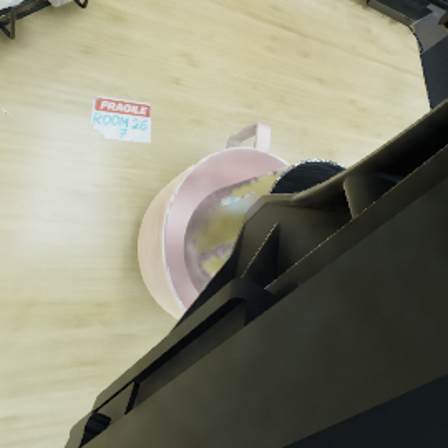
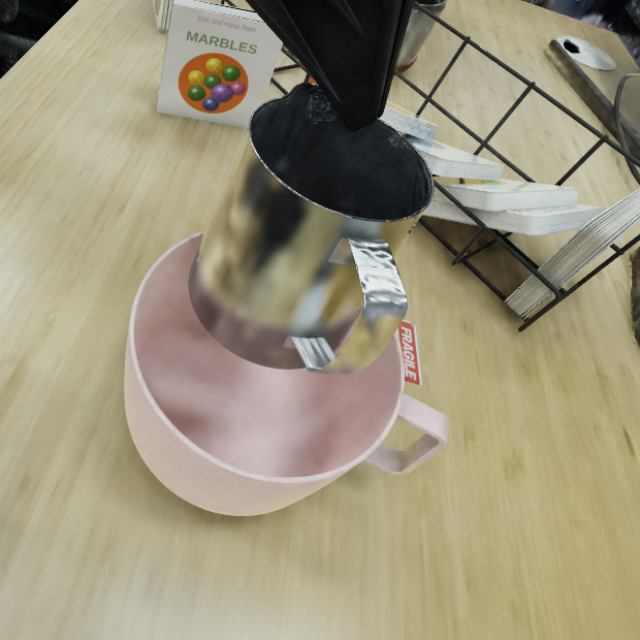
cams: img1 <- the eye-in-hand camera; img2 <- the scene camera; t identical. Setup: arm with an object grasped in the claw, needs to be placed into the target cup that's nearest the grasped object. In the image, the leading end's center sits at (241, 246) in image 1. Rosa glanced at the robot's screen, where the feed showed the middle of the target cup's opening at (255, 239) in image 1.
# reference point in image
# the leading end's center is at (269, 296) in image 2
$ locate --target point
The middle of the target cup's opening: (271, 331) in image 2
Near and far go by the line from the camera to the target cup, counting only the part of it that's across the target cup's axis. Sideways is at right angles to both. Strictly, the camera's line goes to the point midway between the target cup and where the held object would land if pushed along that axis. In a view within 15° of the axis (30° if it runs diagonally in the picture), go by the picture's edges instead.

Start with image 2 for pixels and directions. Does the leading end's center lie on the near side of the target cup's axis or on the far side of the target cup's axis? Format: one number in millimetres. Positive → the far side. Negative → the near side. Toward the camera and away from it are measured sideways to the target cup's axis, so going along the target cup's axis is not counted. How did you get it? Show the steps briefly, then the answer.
Image 2: leading end at (269, 296), target cup at (271, 331)
Image 1: leading end at (241, 246), target cup at (255, 239)
Let g be the gap along the axis, d the offset away from image 2's camera, and s the offset to the right in image 2
s ≈ -8.5 mm
In image 2 it looks 12.9 mm out along the axis: 0.57 g + 0.82 d + 0.03 s = 12.9
In image 1 it looks -9.3 mm out along the axis: 0.53 g - 0.79 d + 0.31 s = -9.3
Solving: g = 5.6 mm, d = 12.2 mm
Answer: +12.2
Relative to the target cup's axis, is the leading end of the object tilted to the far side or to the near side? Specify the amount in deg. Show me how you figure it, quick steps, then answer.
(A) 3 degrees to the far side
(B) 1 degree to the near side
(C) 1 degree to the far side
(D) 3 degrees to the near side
Leading end at (269, 296)
50 mm back along its center line: (307, 219)
If it were straight, that would be at (305, 224)
The difference has a component of 5.3 px to the far side
At about 1.77 px/mm, that's 5.3 / 1.77 = 3.0 mm
Its rear end leans asin(3.0 / 50) = 3° that way, so its leading end points to the near side
Answer: D
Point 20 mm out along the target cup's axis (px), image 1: (273, 237)
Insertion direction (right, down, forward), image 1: [-0.47, 0.29, 0.83]
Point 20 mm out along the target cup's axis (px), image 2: (285, 307)
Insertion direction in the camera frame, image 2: [-0.23, 0.64, 0.73]
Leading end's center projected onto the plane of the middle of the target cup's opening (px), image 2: (265, 302)
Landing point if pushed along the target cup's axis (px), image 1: (236, 246)
